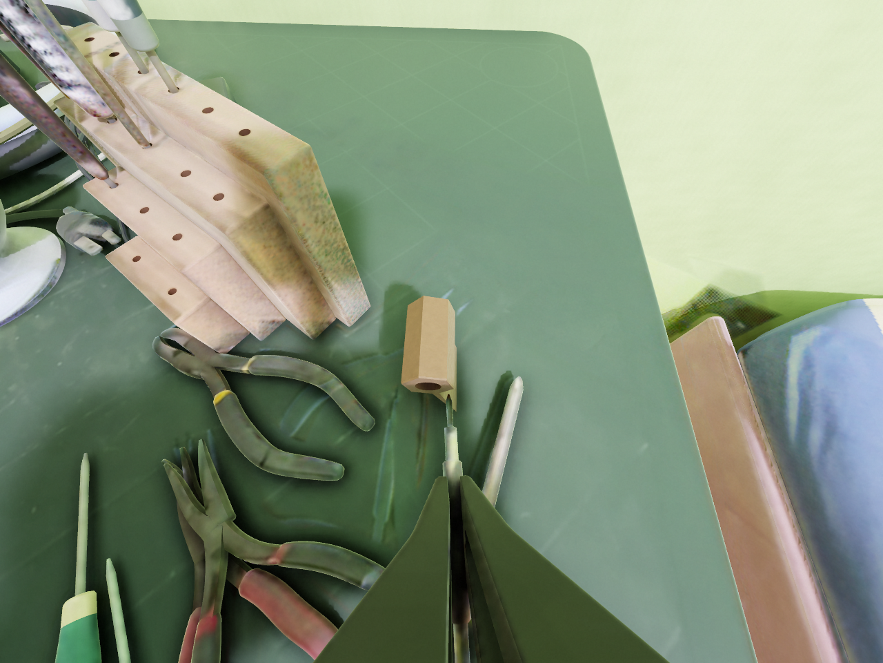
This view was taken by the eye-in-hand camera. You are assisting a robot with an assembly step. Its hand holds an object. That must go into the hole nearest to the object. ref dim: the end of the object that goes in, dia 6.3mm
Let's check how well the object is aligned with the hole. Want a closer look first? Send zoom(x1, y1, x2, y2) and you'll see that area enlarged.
zoom(360, 350, 490, 480)
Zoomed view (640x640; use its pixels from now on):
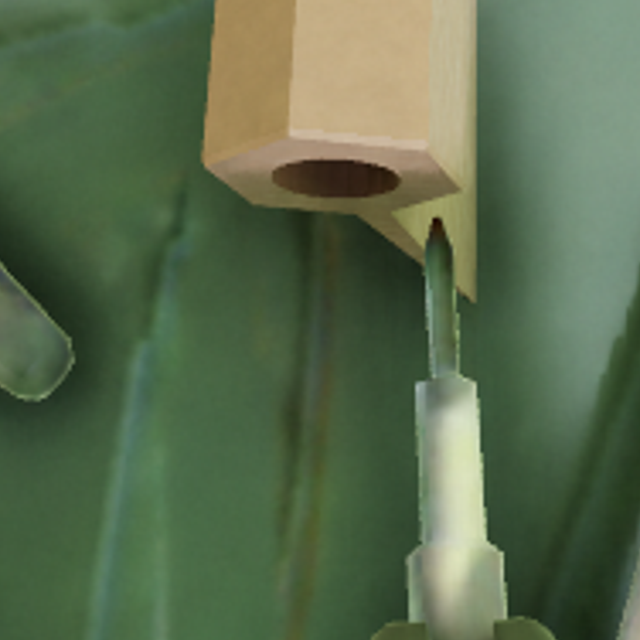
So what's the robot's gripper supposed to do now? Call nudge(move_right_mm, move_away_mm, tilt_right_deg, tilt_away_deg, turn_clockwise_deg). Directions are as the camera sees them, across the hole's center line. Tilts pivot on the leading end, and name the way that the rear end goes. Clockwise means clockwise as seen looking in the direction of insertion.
nudge(-7.3, -7.4, -4, 2, 0)
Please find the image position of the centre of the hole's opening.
(335, 179)
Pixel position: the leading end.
(437, 217)
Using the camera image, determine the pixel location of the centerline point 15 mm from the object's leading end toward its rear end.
(447, 428)
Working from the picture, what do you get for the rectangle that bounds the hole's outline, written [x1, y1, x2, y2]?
[270, 158, 400, 198]
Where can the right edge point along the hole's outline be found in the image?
(401, 181)
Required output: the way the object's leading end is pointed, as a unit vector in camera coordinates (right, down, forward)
[-0.04, -0.88, 0.48]
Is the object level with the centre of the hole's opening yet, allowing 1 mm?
yes
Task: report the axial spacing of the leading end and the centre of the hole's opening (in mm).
0.4
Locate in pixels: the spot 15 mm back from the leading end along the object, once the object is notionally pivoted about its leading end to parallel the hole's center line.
(433, 429)
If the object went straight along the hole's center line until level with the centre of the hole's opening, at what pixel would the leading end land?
(437, 212)
